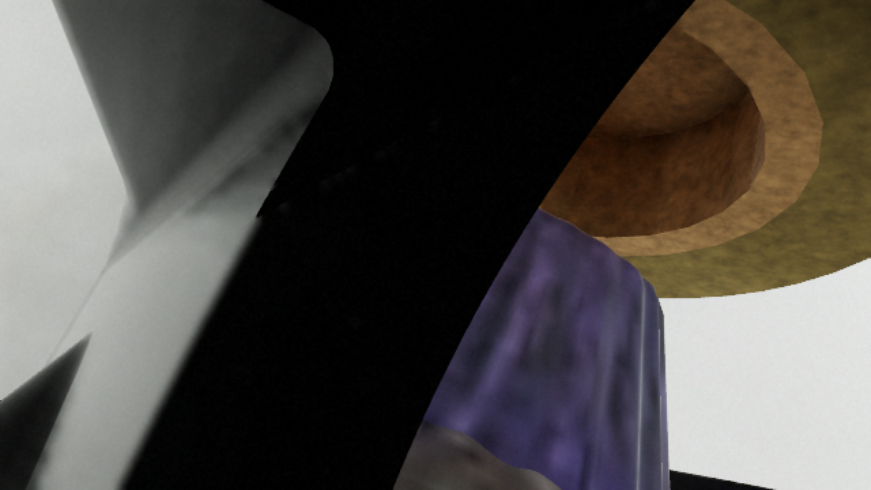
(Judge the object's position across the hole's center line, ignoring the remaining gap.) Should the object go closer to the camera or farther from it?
Farther
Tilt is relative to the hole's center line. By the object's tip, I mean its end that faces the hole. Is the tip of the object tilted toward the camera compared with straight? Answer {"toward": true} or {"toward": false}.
{"toward": true}
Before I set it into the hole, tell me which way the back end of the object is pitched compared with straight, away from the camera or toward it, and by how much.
Away from the camera by 11.9°
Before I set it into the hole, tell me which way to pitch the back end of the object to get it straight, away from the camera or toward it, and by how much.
Toward the camera by 11.9°
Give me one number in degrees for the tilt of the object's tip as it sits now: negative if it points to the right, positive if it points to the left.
-9.4°
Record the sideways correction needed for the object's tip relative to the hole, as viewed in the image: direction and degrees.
Left, 9.4°
